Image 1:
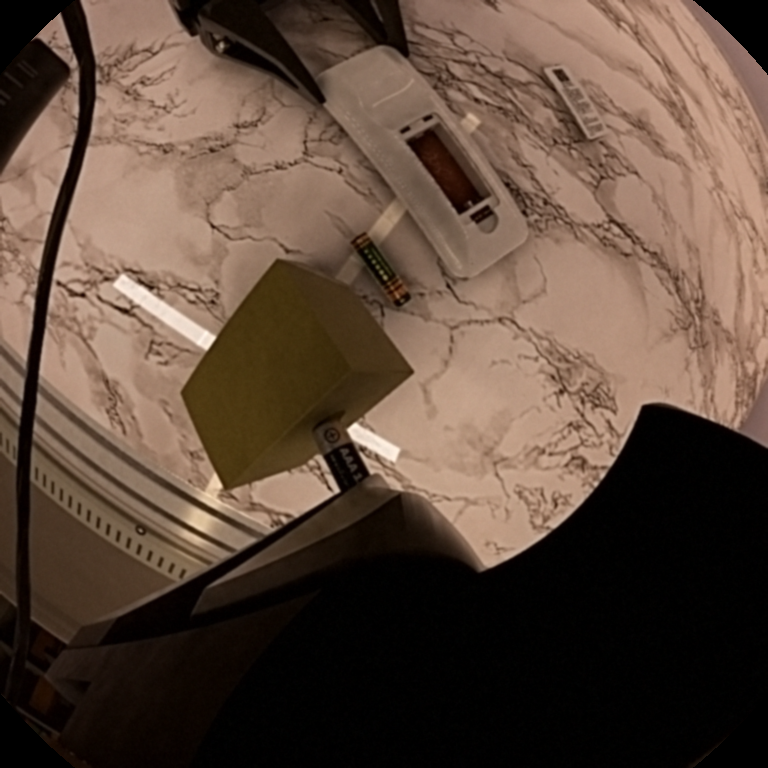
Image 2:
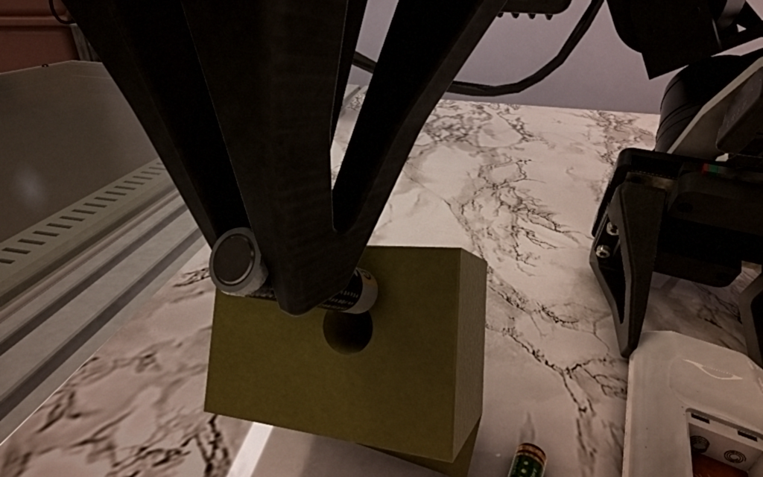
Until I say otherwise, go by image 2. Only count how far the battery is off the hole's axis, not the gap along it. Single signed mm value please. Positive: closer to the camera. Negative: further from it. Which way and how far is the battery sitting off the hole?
5.0

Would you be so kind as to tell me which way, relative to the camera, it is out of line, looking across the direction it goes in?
Toward the camera

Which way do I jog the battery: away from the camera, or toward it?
away

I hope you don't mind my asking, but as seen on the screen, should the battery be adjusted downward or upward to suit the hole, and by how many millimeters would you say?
Downward, 7.9 mm

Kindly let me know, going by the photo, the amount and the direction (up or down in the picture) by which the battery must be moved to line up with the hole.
Down, 7.9 mm

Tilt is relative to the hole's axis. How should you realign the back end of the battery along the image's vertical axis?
Tilt it down

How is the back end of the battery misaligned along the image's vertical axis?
Tilted up

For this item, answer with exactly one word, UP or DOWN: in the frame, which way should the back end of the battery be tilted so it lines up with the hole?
DOWN

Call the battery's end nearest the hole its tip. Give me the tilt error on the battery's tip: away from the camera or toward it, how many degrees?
Toward the camera, 2°
